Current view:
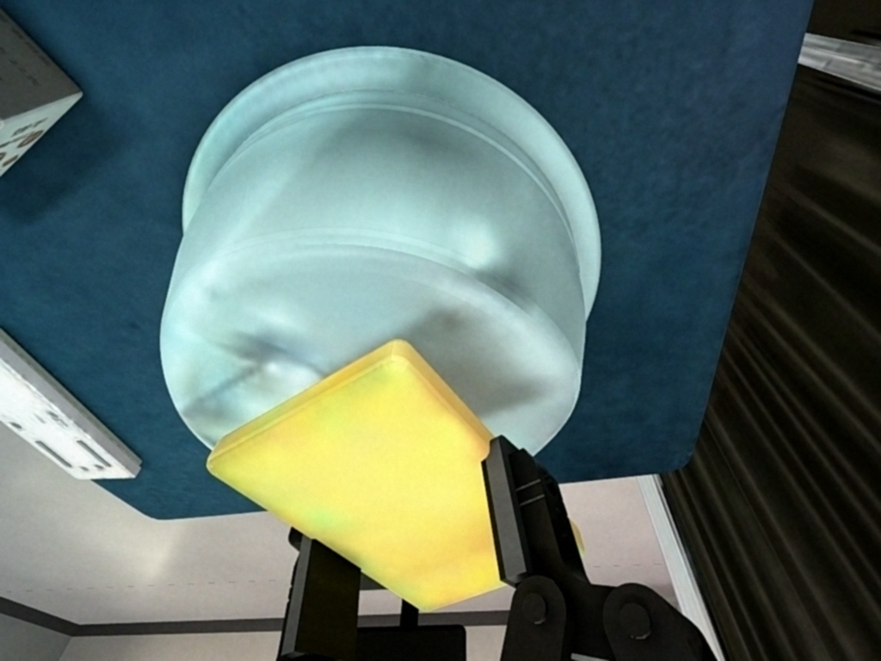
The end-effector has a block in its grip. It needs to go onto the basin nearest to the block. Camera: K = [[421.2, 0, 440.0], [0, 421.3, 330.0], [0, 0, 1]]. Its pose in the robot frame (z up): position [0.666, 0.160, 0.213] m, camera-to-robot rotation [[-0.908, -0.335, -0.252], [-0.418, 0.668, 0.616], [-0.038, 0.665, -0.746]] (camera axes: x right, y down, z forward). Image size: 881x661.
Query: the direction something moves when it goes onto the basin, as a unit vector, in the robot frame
[0.00, 0.00, -1.00]

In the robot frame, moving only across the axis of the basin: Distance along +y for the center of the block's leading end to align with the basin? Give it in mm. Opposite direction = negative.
34.8

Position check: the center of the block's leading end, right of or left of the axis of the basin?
Right

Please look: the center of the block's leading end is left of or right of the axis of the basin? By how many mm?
Right, 20.3 mm

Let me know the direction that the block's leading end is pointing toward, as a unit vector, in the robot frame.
[-0.05, 0.15, -0.99]

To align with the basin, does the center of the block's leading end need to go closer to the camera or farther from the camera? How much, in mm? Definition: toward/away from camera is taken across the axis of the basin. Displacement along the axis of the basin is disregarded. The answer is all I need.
Farther, 30.5 mm

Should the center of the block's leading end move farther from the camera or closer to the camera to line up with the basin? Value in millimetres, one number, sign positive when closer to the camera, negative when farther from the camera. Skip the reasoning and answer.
-30.5

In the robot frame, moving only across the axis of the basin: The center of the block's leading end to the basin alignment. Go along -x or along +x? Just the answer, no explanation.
+x

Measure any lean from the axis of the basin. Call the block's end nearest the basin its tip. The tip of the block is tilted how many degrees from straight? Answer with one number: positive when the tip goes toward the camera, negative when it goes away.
-9°

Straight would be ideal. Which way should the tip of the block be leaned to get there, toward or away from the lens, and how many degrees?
Toward the lens, 9°

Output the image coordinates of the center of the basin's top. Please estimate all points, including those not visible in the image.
[369, 422]

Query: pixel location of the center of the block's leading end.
[413, 485]

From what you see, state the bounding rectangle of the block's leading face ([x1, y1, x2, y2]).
[219, 325, 581, 583]

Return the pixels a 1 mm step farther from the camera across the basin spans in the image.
1.3

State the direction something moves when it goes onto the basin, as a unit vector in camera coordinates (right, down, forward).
[0.04, -0.66, 0.75]

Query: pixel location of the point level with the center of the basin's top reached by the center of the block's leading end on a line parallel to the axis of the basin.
[422, 385]

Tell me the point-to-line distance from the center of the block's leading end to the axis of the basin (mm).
36.7 mm
